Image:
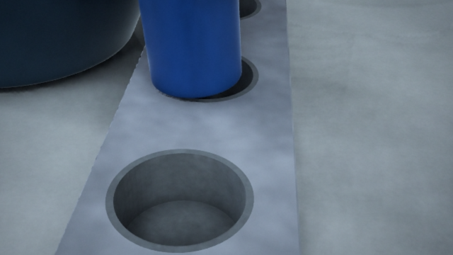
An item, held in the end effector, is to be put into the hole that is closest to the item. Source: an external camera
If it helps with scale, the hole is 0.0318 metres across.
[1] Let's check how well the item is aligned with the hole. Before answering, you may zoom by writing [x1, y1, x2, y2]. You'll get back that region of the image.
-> [120, 0, 330, 210]
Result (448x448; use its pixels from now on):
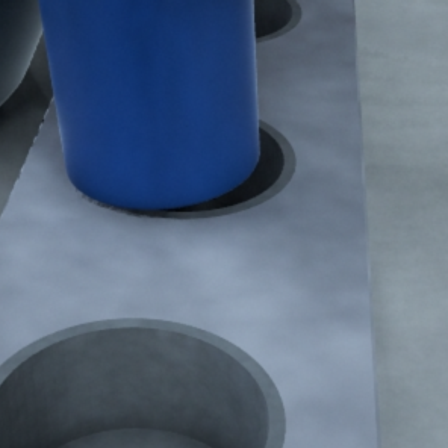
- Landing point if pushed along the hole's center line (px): (163, 166)
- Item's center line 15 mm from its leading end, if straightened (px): (162, 69)
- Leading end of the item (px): (163, 159)

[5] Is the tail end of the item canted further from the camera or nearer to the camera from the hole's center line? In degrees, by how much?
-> 0.5° further

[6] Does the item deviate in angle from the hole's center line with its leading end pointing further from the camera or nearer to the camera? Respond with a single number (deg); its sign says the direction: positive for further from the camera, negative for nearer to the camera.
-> -0.5
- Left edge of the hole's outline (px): (79, 155)
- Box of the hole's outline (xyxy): [79, 108, 284, 211]

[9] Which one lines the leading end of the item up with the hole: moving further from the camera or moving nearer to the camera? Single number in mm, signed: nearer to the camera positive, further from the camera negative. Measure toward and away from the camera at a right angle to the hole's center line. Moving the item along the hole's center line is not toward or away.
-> -3.2

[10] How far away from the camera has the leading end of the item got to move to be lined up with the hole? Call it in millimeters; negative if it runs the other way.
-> 3.2
